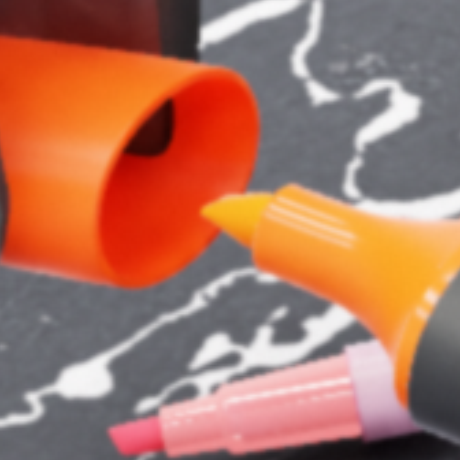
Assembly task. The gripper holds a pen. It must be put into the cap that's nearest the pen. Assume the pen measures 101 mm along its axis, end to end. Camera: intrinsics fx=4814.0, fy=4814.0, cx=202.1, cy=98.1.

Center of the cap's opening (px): (179, 177)
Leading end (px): (211, 202)
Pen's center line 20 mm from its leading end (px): (414, 282)
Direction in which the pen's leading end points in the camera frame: [-0.84, -0.33, 0.43]
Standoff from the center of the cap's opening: 6 mm
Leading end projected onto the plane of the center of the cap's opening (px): (156, 192)
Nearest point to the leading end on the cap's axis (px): (234, 187)
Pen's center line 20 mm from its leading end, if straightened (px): (415, 239)

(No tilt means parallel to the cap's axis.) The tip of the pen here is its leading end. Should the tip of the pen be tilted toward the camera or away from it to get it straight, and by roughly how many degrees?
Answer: Away from the camera, 6°

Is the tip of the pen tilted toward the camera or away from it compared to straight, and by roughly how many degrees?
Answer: Toward the camera, 6°

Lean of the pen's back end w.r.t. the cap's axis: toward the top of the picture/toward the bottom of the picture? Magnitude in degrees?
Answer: Down, 10°

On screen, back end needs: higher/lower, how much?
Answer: Higher, 10°

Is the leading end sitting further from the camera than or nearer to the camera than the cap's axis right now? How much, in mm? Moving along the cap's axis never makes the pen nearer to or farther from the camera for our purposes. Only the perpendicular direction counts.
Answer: Nearer, 3 mm
